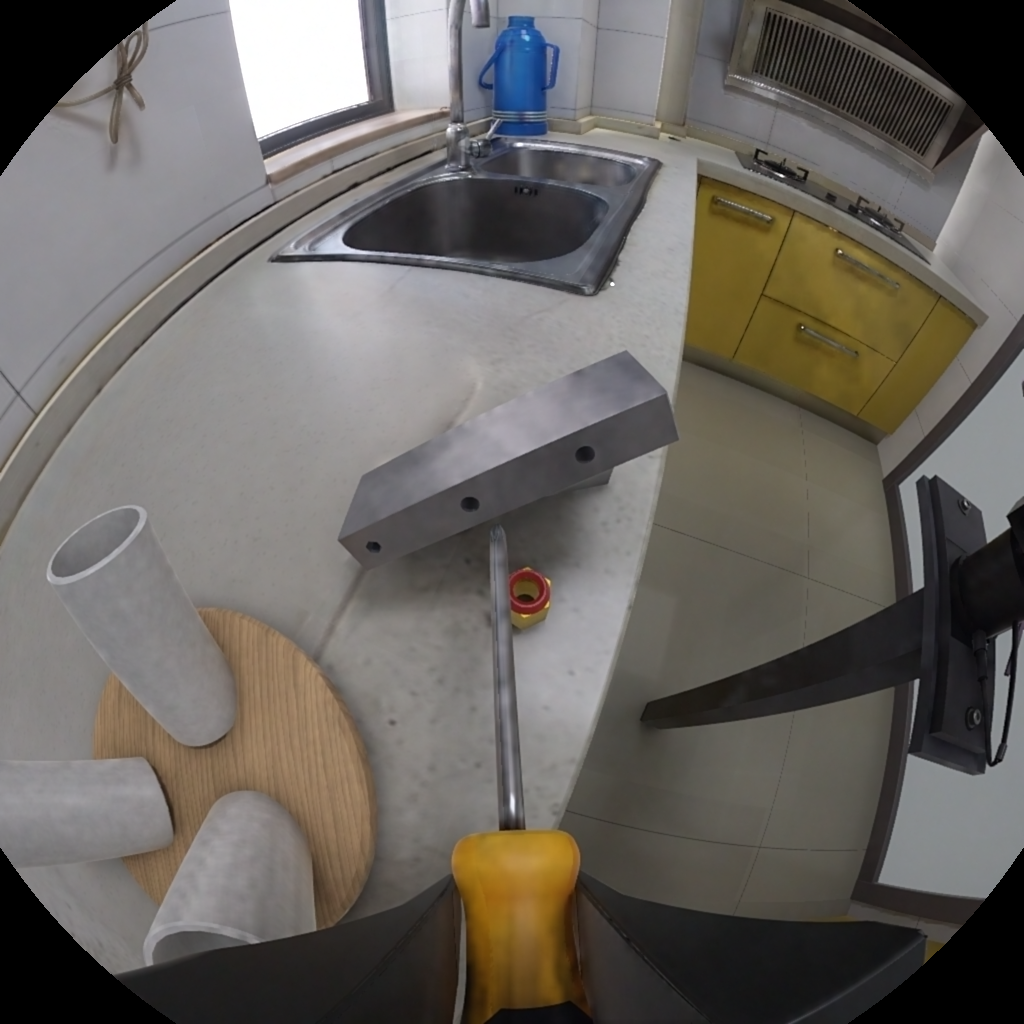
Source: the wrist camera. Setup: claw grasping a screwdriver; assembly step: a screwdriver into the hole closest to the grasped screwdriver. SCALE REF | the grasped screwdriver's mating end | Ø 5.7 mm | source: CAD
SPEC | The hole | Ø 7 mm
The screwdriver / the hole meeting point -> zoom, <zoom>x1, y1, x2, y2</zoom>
<zoom>430, 480, 550, 600</zoom>
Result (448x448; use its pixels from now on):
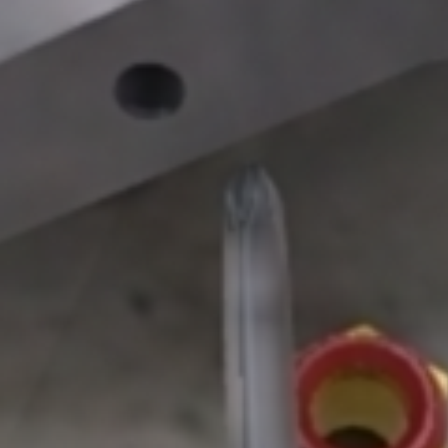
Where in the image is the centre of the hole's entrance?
(149, 91)
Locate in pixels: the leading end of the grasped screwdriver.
(251, 162)
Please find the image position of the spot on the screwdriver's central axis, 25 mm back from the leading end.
(259, 354)
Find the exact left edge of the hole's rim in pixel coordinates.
(113, 91)
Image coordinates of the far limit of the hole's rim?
(150, 120)
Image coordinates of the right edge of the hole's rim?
(185, 91)
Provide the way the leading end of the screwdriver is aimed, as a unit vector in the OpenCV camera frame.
[-0.05, -0.63, 0.78]
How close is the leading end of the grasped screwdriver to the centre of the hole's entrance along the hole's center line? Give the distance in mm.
5.0 mm
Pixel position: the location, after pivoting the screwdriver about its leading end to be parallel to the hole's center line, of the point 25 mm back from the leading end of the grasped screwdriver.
(261, 353)
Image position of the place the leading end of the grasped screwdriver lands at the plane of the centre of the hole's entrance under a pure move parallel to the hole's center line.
(250, 129)
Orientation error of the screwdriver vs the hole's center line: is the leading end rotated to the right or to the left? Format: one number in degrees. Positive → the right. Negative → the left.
0
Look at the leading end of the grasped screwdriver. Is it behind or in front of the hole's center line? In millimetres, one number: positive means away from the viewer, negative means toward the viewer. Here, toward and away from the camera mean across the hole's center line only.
4.8
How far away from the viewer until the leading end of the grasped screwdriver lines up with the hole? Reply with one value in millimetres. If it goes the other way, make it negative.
-4.8
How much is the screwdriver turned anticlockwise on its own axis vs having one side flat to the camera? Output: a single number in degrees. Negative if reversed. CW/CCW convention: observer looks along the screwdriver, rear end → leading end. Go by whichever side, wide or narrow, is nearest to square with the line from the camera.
26
